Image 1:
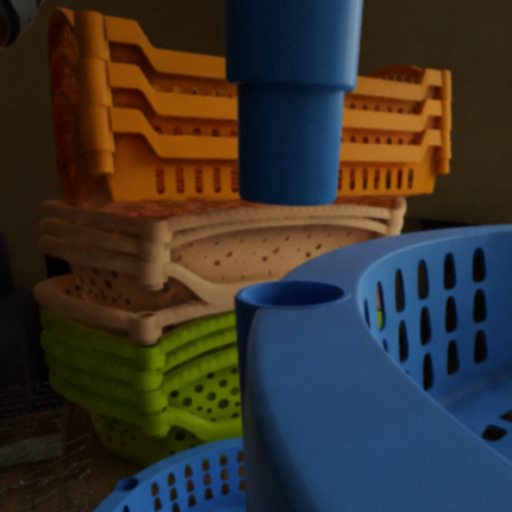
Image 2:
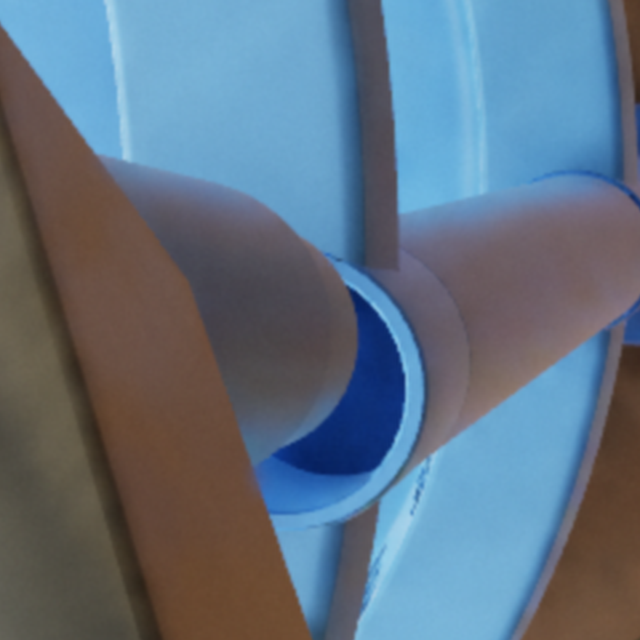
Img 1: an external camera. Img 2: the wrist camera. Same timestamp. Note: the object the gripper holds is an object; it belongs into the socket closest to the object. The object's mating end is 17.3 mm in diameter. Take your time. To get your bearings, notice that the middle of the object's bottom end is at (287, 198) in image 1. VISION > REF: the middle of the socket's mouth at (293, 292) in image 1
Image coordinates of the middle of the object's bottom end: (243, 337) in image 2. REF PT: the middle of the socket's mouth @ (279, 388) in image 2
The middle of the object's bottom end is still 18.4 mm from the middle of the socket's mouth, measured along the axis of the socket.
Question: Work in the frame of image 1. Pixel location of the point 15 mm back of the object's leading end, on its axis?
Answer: (290, 107)
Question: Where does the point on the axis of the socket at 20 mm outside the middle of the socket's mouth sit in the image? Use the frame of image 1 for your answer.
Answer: (291, 188)
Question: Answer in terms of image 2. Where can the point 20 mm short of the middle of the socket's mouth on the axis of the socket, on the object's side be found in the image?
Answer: (231, 410)
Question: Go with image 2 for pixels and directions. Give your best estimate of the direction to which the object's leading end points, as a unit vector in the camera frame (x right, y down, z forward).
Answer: [0.41, 0.06, 0.91]
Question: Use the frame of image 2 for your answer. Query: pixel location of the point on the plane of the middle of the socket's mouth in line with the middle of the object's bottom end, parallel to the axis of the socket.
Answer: (286, 321)
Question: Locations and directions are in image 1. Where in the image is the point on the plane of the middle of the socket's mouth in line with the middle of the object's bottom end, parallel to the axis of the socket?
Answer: (289, 299)
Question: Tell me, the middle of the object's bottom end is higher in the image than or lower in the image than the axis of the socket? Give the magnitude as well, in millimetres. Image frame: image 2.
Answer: higher, 5 mm
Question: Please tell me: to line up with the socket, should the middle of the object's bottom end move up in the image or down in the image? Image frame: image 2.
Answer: down
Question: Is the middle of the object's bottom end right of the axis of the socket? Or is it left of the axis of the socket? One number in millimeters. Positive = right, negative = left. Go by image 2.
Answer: 1
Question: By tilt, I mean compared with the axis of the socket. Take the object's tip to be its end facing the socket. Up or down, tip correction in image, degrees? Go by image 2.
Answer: Up 5°
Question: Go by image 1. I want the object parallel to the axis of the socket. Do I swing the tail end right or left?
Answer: left
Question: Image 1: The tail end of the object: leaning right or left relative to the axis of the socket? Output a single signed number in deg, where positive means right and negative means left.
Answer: 3
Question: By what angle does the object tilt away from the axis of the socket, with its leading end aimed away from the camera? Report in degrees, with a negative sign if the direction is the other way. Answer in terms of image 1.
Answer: 5
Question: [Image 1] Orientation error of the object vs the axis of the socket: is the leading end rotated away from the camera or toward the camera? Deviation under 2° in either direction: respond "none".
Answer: away
